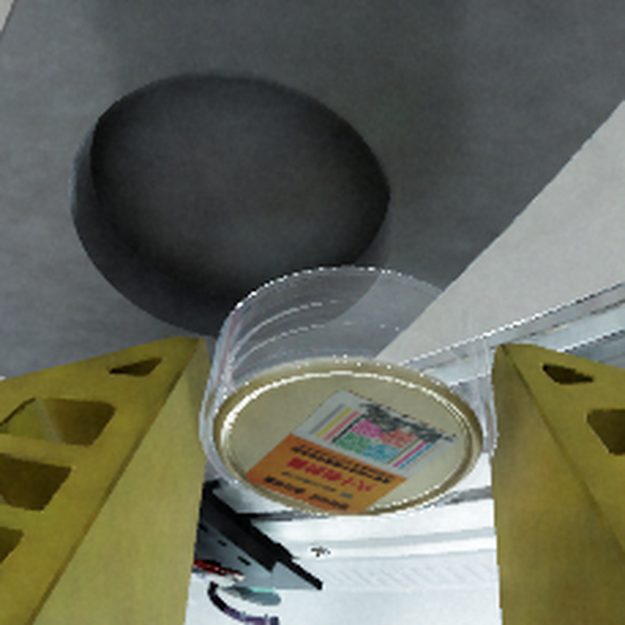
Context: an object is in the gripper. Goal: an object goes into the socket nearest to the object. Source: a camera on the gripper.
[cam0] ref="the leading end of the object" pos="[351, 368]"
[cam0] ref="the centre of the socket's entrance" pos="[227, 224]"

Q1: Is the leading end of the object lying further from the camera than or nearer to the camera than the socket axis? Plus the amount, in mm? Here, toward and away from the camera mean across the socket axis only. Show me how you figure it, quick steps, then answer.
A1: Leading end at [351, 368], socket at [227, 224]
Gap along the axis ≈ 3.1 mm
Pushed straight in, it lands at [351, 353]
Its miss has a component of 115.0 px further from the camera
Scale that way ≈ 5.35 px/mm
Offset = 115.0 / 5.35 = 21.5 mm
Answer: 21.5 mm further
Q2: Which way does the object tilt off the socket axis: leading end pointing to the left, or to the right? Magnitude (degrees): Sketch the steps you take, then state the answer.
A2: Leading end at [351, 368]
10 mm back along its center line: [348, 422]
If it were straight, that would be at [350, 423]
The difference has a component of 2.5 px to the left
At about 7.5 px/mm, that's 2.5 / 7.5 = 0.3 mm
Its tail end leans asin(0.3 / 10) = 2° that way, so its leading end points to the right
Answer: 2° right
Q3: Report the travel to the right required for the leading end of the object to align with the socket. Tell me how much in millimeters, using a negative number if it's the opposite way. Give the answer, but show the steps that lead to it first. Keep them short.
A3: Leading end at [351, 368], socket at [227, 224]
Gap along the axis ≈ 3.1 mm
Pushed straight in, it lands at [351, 353]
Its miss has a component of 136.8 px to the right
Scale that way ≈ 7.34 px/mm
Offset = 136.8 / 7.34 = 18.6 mm
Answer: -18.6
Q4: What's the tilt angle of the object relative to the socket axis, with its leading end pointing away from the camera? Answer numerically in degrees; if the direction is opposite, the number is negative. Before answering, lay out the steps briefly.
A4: Leading end at [351, 368]
10 mm back along its center line: [348, 422]
If it were straight, that would be at [350, 423]
The difference has a component of 0.2 px nearer to the camera
At about 4.48 px/mm, that's 0.2 / 4.48 = 0.0 mm
Its tail end leans asin(0.0 / 10) = 0° that way
Answer: 0
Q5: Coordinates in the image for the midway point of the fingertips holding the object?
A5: [349, 368]
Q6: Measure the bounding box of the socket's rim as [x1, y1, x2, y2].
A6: [69, 72, 394, 339]
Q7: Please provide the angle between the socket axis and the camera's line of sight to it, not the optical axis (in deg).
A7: 38
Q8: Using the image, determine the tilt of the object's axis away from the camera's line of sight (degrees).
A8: 48
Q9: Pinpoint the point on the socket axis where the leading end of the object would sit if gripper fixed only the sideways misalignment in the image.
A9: [223, 239]
